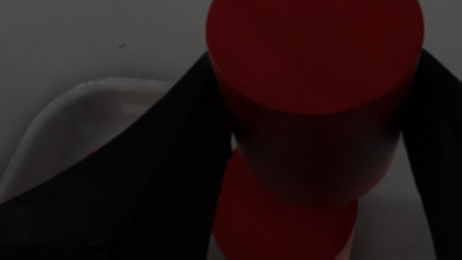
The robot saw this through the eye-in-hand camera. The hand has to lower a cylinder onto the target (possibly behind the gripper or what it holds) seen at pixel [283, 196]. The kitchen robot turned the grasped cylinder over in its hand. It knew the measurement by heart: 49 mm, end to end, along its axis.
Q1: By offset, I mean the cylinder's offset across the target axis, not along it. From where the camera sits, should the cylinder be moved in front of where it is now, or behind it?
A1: in front
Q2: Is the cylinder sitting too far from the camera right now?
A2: Yes
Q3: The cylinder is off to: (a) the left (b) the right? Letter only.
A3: b
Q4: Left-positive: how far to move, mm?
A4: 11.8 mm
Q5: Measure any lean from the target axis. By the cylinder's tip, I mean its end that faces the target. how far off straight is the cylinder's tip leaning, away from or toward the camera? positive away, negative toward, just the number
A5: -2°
